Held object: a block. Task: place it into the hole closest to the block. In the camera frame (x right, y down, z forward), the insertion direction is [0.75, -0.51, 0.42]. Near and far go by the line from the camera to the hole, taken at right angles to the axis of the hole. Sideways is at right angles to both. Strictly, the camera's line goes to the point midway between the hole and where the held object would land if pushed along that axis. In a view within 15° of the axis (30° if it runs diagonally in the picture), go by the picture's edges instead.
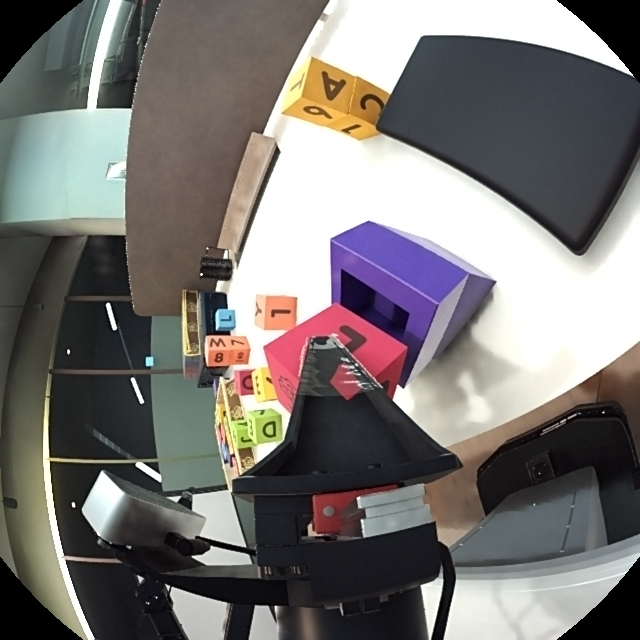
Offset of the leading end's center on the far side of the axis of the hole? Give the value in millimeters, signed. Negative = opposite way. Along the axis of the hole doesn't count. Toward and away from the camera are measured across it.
-1
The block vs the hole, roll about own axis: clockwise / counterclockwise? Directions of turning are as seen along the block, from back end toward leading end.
Counterclockwise
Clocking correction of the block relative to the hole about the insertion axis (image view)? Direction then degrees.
CW 6 deg
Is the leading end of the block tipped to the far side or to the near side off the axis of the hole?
Far side
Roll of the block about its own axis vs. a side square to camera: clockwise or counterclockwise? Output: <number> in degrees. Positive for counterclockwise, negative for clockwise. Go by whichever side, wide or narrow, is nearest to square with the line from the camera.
28
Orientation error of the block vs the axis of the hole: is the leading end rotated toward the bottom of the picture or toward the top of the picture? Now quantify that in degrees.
1° down
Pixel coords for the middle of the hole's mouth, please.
[369, 319]
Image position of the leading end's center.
[365, 354]
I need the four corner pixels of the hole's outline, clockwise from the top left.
[340, 268], [409, 313], [393, 366], [339, 323]
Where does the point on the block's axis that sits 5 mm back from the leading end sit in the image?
[360, 359]
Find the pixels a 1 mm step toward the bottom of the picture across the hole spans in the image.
1.6
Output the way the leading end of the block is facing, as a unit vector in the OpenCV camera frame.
[0.74, -0.46, 0.48]
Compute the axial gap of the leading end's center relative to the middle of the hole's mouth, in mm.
17
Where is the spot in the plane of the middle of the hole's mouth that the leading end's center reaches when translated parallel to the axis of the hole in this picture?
[384, 338]
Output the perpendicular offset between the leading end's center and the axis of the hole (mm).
15
